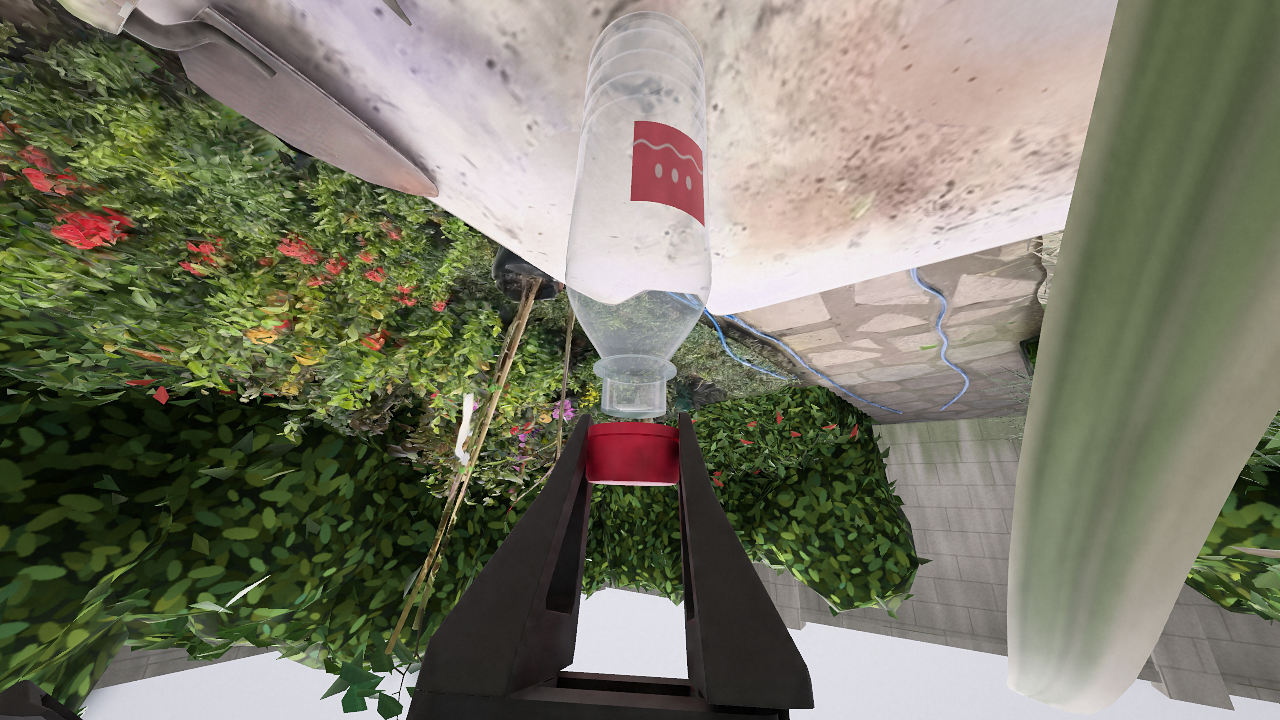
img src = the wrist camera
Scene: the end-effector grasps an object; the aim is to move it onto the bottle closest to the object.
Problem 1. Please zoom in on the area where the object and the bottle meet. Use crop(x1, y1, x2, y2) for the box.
crop(540, 350, 680, 490)
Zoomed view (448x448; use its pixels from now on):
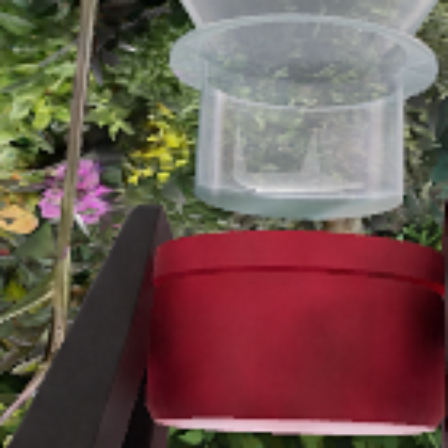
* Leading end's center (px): (300, 257)
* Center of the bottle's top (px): (298, 197)
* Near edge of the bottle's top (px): (299, 171)
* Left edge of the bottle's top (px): (192, 193)
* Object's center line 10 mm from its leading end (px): (297, 350)
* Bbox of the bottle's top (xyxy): [193, 171, 403, 219]
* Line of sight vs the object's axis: 81 degrees
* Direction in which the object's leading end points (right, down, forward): [0.03, -0.94, 0.33]
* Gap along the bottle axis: 8.8 mm
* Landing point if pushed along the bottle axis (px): (303, 178)
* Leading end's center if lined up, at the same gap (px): (295, 271)
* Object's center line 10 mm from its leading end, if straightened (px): (297, 350)

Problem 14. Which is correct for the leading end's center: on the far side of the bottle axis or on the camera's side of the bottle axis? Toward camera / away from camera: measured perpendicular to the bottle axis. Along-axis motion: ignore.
Camera's side

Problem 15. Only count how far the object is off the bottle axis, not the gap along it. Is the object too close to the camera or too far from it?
Too close
